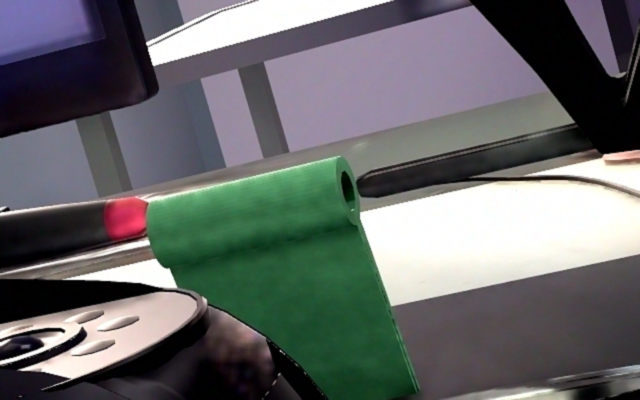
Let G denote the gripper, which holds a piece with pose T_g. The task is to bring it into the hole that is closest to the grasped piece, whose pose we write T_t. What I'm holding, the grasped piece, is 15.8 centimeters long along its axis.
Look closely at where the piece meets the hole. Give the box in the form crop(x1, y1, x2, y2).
crop(310, 110, 470, 270)
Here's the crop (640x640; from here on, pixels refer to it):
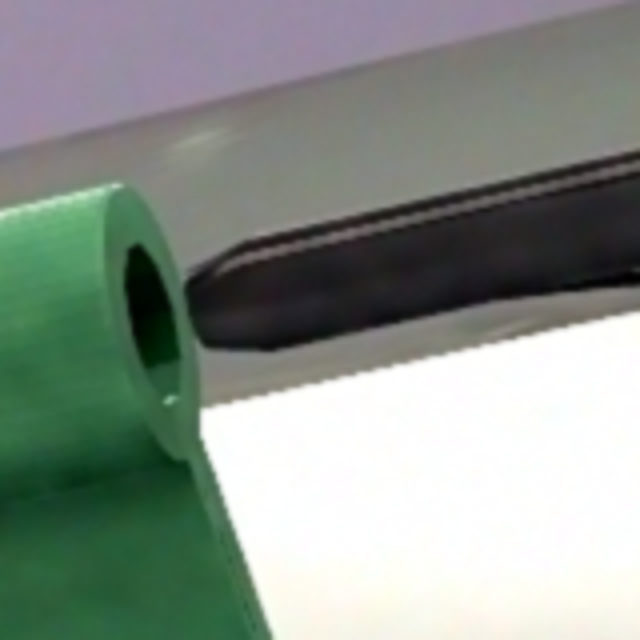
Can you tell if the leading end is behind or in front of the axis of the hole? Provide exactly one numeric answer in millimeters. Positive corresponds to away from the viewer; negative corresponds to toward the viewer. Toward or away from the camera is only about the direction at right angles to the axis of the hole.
-3.5
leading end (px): (198, 308)
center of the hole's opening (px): (153, 323)
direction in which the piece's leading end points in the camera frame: [-0.93, 0.21, 0.29]
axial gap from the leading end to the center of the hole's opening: 4.4 mm
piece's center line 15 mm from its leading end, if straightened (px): (401, 261)
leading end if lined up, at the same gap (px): (212, 309)
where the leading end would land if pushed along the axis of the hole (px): (139, 322)
